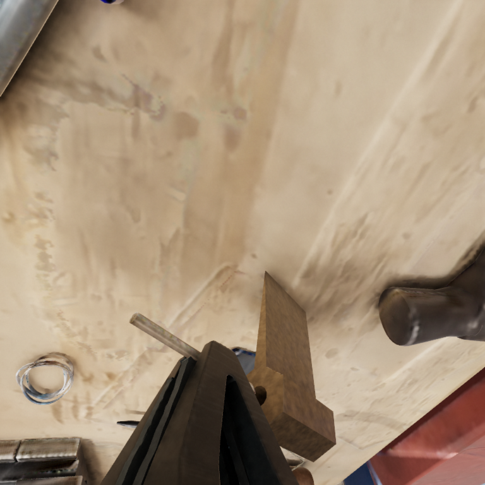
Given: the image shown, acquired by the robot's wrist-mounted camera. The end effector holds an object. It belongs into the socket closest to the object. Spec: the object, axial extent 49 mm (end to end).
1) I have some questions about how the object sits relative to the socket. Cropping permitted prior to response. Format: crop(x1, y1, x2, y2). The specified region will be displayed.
crop(240, 340, 350, 450)
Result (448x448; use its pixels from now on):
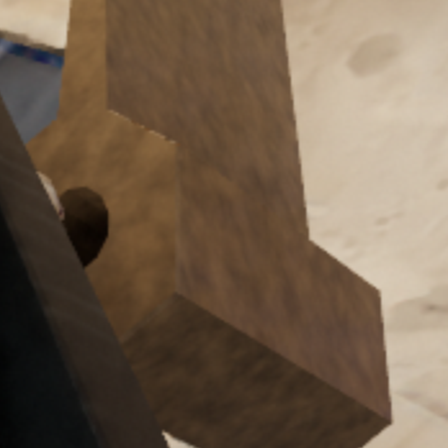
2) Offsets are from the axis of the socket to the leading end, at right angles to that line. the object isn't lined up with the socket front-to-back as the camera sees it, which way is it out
forward, toward the camera
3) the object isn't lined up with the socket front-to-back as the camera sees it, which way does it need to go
back, away from the camera
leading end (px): (58, 216)
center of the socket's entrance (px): (74, 229)
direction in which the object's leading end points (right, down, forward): [0.64, 0.61, 0.47]
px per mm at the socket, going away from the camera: 9.0
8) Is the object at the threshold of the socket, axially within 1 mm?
no
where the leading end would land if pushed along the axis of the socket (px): (150, 272)
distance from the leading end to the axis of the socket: 9 mm
